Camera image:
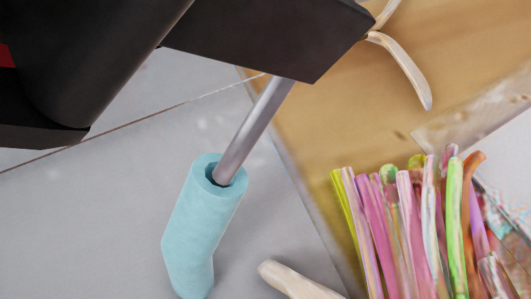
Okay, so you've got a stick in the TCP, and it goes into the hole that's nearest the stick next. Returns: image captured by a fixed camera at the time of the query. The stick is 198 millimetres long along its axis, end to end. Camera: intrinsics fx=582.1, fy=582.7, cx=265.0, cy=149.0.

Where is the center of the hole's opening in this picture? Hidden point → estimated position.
(220, 174)
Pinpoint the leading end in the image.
(221, 177)
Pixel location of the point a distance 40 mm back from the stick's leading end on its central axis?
(273, 94)
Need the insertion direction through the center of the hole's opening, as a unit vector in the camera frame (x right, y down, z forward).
[-0.35, 0.68, 0.65]
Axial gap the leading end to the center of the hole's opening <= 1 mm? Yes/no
No
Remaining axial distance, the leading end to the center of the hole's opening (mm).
3.0 mm
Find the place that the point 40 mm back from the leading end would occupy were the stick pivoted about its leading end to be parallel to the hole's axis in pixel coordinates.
(264, 86)
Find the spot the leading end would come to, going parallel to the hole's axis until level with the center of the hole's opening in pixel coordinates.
(218, 183)
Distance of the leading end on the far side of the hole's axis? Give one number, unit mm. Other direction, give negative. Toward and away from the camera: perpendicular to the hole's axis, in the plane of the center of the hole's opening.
-4.1
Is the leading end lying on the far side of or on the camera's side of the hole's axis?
Camera's side
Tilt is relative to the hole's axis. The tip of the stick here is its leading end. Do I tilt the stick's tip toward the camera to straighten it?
Yes.
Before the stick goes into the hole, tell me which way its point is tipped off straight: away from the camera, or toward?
Away
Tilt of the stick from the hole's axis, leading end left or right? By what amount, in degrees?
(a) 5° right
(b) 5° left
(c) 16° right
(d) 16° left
b
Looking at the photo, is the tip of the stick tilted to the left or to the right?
To the left.
